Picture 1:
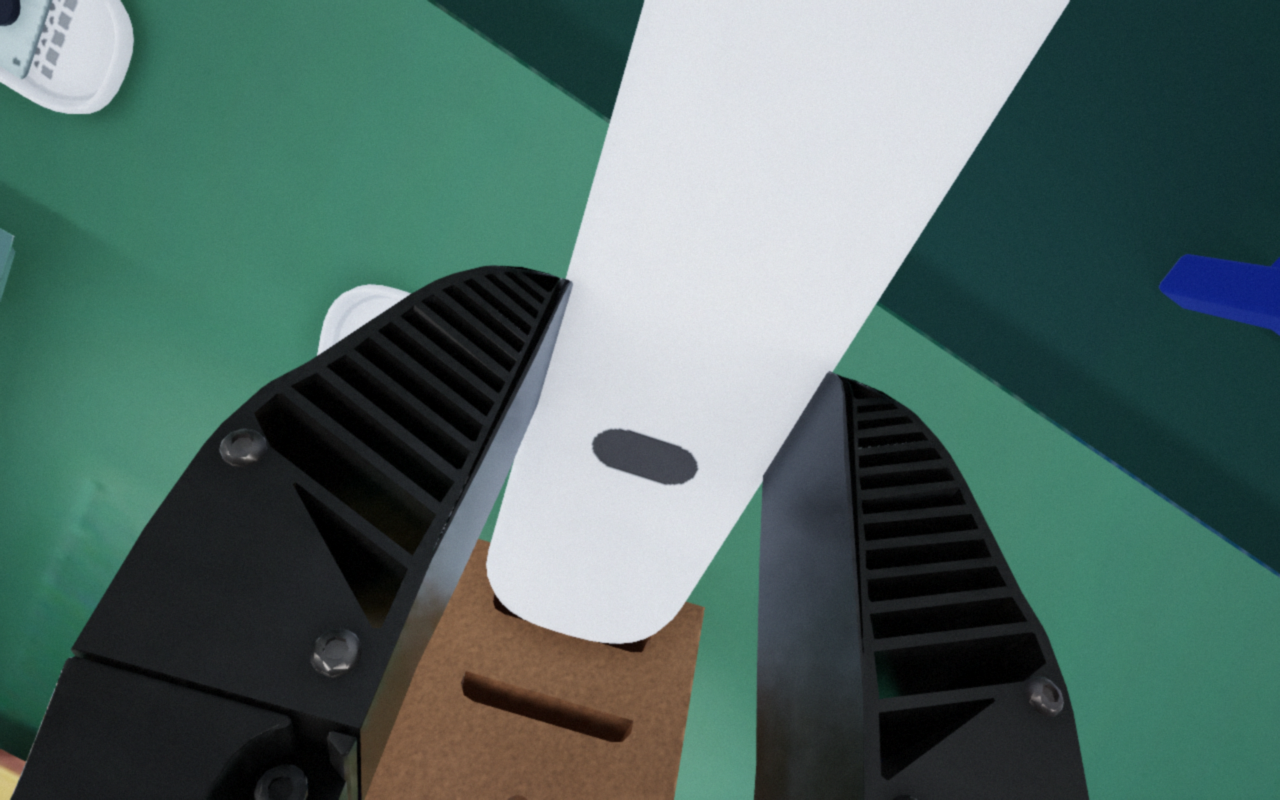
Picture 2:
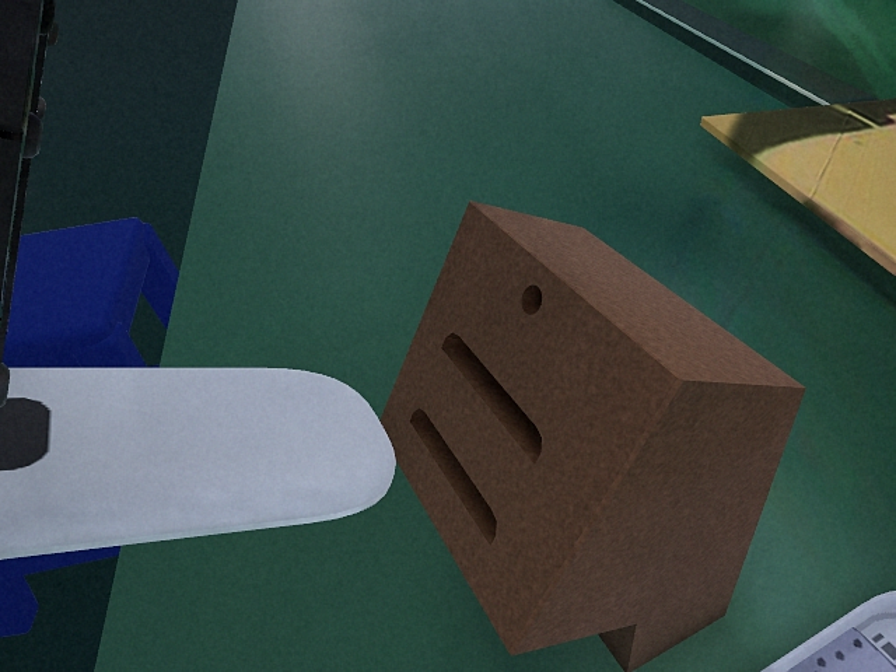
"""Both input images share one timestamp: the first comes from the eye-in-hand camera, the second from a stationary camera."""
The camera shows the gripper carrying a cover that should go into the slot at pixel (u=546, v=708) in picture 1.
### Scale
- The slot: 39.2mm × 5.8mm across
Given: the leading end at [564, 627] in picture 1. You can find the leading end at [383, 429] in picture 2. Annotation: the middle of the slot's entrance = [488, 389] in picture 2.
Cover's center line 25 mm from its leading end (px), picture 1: [594, 561]
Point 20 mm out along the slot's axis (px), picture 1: [559, 674]
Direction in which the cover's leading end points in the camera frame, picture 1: [-0.29, 0.68, 0.67]
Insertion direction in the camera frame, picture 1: [-0.22, 0.63, 0.74]
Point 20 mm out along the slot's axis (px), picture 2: [405, 385]
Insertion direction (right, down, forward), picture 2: [0.82, 0.08, 0.57]
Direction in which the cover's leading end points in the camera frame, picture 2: [0.87, 0.02, 0.50]
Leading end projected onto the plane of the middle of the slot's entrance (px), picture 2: [476, 429]
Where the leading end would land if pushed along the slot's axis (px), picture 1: [549, 667]

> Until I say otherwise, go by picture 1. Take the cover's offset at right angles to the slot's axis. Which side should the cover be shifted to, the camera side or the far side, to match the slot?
The camera side, 9 mm.

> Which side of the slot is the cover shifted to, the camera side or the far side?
The far side, 9 mm.

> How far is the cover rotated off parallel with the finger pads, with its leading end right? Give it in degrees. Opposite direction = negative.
0

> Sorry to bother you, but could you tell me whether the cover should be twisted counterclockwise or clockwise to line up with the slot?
Clockwise

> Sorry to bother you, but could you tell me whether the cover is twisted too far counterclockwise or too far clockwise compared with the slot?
Counterclockwise

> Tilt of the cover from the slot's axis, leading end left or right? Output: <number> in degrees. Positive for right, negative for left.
-2

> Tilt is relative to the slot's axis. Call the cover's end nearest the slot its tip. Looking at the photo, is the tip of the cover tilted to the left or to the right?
To the left.

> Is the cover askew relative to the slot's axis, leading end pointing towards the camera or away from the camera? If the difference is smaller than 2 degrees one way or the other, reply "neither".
Towards

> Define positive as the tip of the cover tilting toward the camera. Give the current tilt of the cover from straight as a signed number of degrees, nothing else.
6
